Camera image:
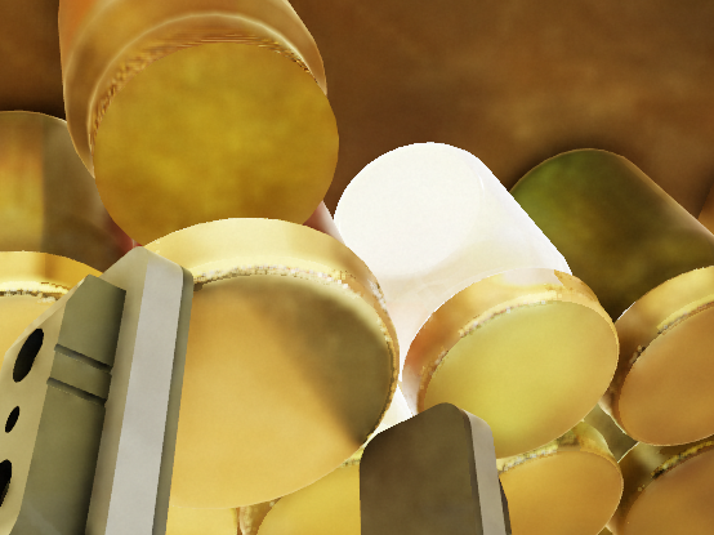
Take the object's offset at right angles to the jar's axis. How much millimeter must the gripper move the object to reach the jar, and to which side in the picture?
7.7 mm to the right
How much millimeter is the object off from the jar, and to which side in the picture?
7.7 mm to the left
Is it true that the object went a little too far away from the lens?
Yes
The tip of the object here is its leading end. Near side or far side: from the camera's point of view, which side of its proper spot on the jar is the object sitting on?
Far side
